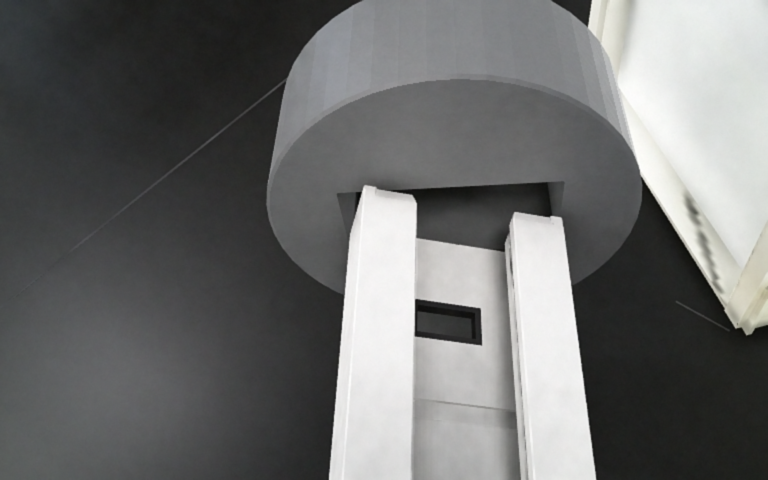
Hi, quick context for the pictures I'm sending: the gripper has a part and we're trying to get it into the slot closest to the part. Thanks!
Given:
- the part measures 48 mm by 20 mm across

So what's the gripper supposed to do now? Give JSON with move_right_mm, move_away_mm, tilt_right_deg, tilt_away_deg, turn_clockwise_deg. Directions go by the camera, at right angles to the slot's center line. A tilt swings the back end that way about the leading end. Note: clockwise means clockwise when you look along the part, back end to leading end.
{"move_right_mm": -0.6, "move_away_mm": -0.1, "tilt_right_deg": 1, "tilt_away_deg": -2, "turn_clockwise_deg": -18}
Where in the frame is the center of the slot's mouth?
(450, 220)
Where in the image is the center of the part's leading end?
(453, 225)
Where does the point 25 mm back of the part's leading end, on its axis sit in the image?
(455, 314)
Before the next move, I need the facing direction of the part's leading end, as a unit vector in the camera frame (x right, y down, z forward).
[0.04, -0.81, 0.58]
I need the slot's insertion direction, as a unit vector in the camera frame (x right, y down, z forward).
[0.03, -0.79, 0.61]
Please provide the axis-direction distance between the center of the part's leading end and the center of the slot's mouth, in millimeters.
1.4
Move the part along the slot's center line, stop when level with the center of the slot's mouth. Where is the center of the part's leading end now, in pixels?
(453, 221)
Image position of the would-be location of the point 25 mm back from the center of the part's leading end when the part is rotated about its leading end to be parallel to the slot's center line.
(456, 312)
